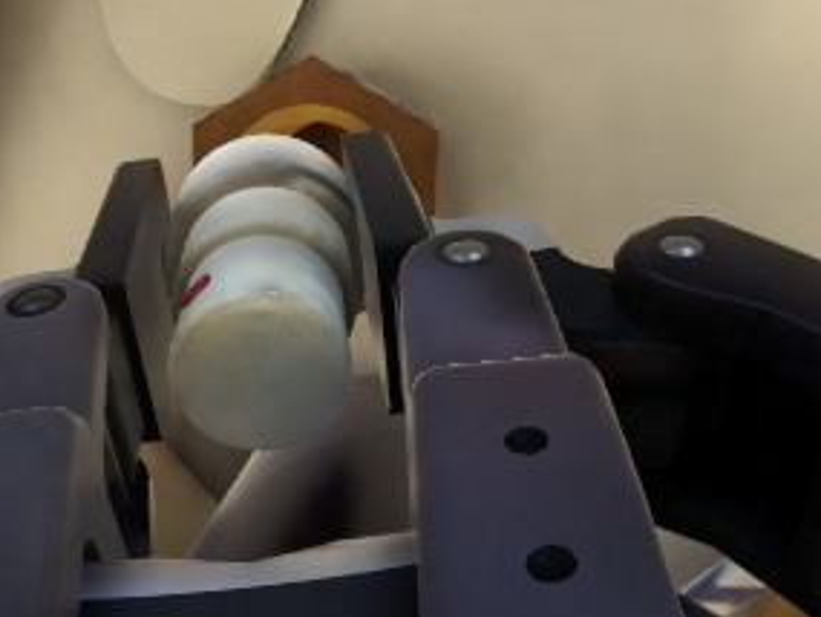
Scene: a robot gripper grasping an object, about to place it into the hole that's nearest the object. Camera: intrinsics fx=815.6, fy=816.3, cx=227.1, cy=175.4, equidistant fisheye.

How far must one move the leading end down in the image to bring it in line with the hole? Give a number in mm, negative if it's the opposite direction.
-0.5

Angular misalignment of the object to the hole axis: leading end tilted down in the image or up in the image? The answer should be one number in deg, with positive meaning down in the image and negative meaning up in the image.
-10

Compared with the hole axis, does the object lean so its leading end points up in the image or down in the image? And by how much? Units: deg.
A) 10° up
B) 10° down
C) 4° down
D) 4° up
A
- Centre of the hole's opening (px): (309, 199)
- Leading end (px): (267, 225)
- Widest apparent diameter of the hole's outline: 157 px
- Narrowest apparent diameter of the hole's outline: 152 px
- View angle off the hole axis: 12°
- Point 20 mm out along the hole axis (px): (286, 212)
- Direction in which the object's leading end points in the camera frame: [0.05, -0.26, 0.97]

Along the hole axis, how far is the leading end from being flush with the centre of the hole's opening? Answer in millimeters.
Hard to tell from nearly end-on: about 26 to 42 mm. A side view would help.
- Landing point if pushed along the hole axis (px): (308, 202)
